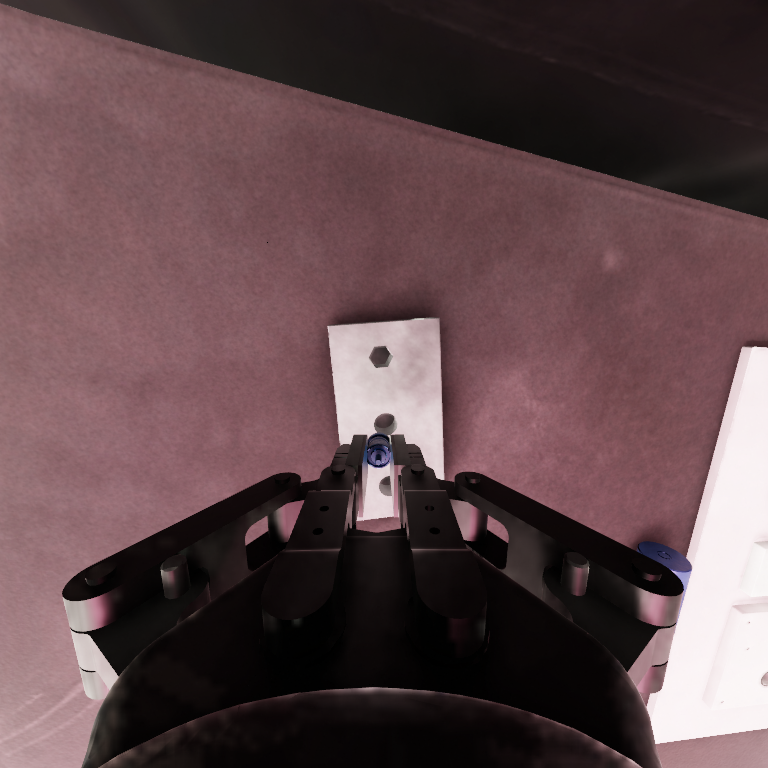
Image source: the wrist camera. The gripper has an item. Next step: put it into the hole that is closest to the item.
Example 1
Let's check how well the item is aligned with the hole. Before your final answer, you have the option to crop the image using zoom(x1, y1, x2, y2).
zoom(320, 390, 420, 490)
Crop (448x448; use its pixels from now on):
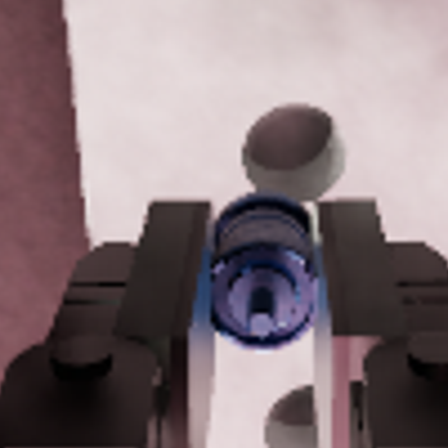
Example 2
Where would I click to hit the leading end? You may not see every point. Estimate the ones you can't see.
[265, 241]
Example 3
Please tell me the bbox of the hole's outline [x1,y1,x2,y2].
[242, 103, 347, 204]
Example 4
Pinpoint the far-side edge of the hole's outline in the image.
[308, 202]
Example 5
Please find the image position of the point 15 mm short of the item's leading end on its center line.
[262, 294]
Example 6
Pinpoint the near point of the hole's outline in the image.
[280, 105]
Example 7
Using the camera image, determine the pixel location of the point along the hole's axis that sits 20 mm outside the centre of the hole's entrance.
[313, 209]
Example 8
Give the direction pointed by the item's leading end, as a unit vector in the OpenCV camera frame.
[0.00, -0.19, 0.98]
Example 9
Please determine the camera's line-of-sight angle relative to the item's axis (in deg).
22
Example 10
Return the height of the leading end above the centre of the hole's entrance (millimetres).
25.6
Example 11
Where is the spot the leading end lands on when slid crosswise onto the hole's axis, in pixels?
[319, 227]
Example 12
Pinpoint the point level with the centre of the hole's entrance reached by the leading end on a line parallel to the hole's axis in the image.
[247, 167]
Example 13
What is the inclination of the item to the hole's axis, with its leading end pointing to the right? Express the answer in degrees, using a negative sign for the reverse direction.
6
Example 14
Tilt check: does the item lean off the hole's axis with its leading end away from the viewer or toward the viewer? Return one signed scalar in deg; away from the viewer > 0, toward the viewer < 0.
3
